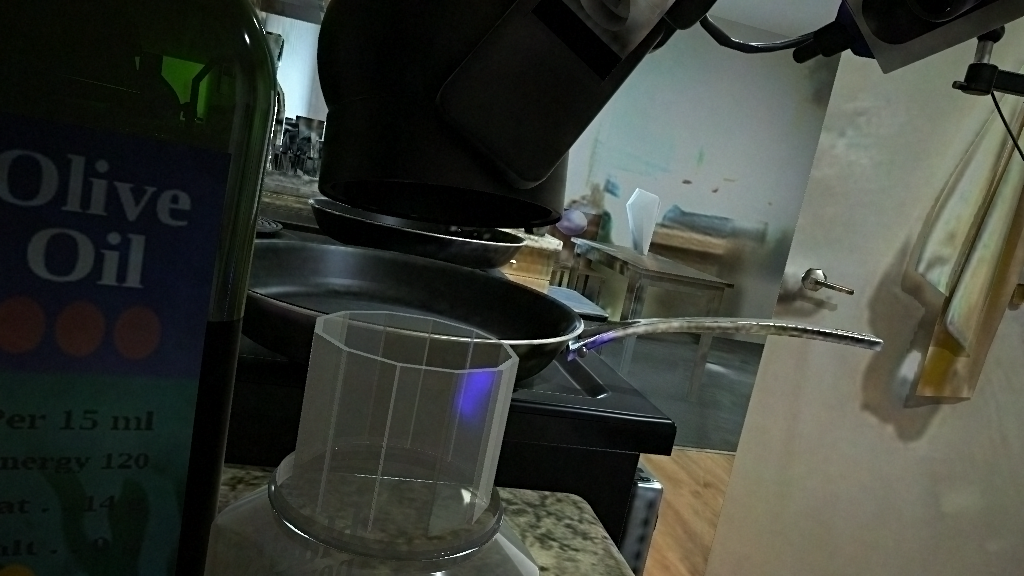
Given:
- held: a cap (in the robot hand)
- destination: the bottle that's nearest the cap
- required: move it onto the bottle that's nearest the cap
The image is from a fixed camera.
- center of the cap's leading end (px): (442, 208)
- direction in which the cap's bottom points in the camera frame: [-0.10, 0.99, -0.06]
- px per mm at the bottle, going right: 5.0
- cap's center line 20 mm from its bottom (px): (453, 107)

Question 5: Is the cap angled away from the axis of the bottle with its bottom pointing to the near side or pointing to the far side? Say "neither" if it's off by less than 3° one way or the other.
near side

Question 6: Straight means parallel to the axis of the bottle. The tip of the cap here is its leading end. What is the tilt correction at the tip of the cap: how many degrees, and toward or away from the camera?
13° away from the camera
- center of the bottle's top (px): (418, 338)
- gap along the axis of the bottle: 26.6 mm

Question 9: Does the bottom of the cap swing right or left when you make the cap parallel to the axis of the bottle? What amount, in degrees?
4° left
